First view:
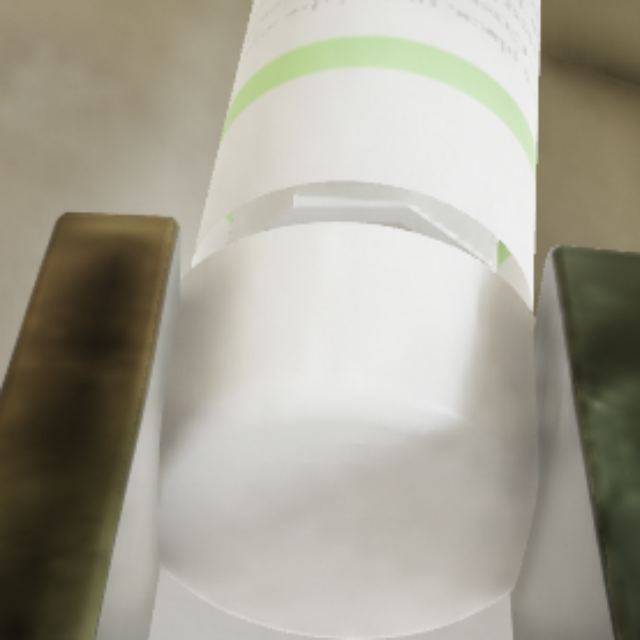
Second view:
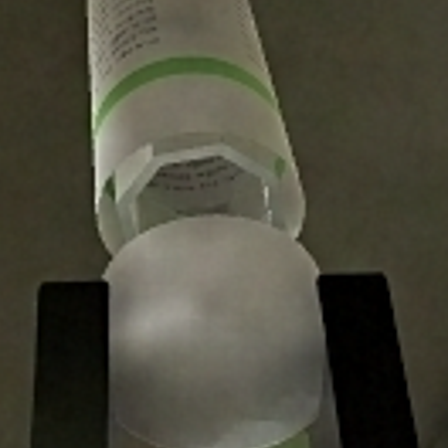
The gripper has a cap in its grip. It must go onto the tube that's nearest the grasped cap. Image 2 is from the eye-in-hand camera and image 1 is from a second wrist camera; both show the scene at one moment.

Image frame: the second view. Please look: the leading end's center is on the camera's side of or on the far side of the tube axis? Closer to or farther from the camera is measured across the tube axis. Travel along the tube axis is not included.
Far side

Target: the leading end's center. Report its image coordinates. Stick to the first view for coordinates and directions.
(351, 358)

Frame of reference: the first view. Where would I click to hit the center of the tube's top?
(360, 306)

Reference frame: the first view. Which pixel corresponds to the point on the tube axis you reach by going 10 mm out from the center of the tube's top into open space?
(348, 414)

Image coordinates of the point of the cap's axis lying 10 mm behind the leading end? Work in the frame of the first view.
(342, 481)

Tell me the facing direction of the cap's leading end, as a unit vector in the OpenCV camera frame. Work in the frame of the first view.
[0.04, -0.70, 0.71]

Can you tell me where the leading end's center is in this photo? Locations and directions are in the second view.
(211, 298)

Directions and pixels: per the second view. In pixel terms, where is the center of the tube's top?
(201, 216)

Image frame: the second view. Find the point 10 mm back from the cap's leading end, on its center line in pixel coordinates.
(217, 363)

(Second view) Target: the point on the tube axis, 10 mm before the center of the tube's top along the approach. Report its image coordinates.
(209, 273)

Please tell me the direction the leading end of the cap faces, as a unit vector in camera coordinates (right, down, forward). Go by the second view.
[-0.07, -0.71, 0.70]

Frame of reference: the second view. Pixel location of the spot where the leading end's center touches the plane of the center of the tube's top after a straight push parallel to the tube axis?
(203, 245)

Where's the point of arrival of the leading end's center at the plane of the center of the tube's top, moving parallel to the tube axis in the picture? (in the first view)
(362, 259)
